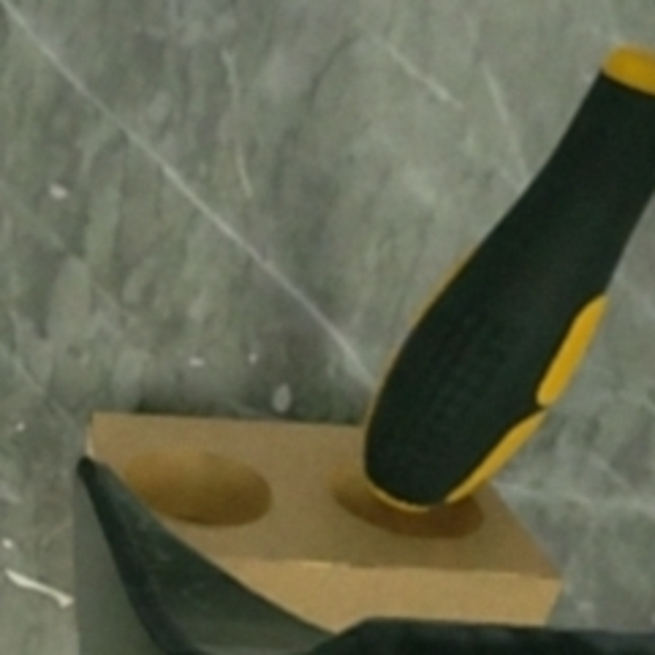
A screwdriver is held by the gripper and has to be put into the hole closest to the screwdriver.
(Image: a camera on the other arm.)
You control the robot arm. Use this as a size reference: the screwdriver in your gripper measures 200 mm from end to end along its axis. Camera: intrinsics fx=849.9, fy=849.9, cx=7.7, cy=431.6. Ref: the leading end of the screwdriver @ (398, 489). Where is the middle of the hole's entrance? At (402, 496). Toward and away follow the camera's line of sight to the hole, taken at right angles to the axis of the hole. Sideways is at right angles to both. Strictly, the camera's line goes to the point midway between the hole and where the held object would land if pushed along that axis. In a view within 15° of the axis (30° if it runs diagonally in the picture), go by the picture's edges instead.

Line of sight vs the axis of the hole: 59°
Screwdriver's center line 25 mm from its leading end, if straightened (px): (428, 399)
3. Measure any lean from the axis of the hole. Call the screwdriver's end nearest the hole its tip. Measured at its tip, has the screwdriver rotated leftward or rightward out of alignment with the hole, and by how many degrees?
Leftward, 11°
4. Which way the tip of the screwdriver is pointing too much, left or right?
It points too much to the left.
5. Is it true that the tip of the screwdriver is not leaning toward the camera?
Yes
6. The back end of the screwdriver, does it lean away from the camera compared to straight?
No
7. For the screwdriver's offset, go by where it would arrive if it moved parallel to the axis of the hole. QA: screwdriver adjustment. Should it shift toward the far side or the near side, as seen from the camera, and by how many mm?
Far side, 3 mm
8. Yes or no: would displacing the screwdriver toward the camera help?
No
